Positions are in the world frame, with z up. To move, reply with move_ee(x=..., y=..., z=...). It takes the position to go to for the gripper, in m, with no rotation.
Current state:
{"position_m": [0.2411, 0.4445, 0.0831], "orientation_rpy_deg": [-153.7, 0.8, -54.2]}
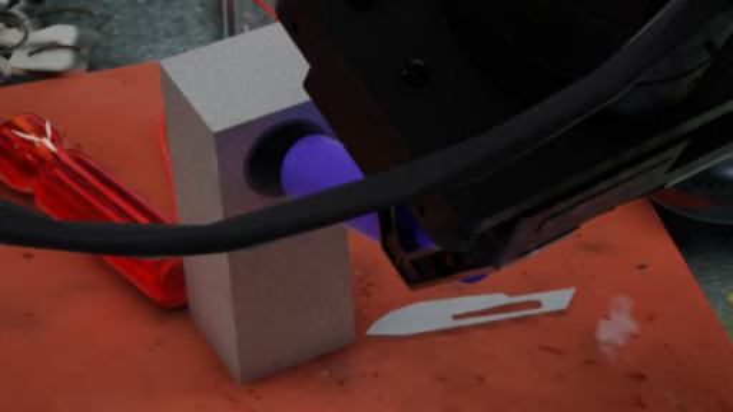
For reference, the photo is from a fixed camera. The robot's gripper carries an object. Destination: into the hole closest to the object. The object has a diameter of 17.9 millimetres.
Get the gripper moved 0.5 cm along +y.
move_ee(x=0.2411, y=0.4495, z=0.0831)

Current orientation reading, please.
[-153.7, 0.8, -54.2]
